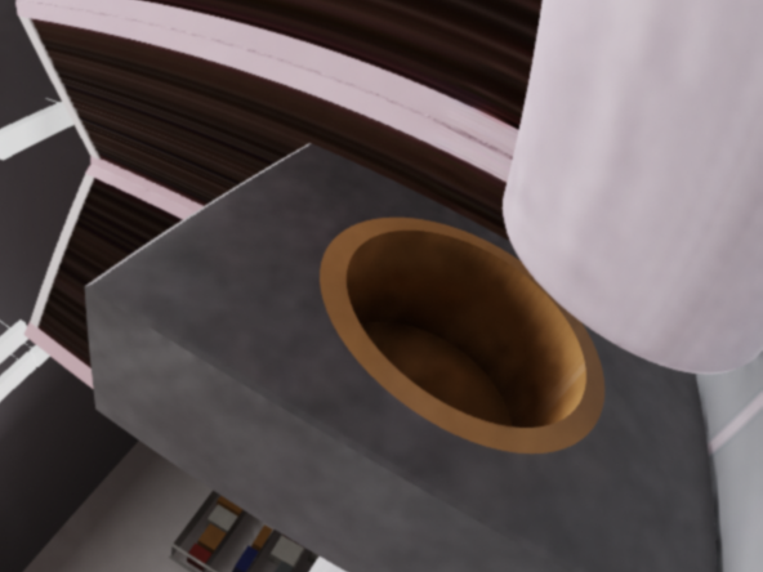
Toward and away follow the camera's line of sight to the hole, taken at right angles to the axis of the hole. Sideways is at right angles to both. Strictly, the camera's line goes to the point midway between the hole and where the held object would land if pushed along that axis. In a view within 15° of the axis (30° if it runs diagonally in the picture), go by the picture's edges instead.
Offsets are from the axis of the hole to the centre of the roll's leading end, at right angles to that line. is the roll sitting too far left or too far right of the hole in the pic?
too far right
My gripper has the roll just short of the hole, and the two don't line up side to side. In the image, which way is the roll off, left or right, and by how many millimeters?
Right, 17.0 mm
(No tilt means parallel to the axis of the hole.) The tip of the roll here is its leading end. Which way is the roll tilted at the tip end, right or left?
Right
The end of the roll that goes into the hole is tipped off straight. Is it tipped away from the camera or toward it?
away
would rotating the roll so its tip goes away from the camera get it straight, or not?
no
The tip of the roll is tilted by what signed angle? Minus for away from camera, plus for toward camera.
-12°
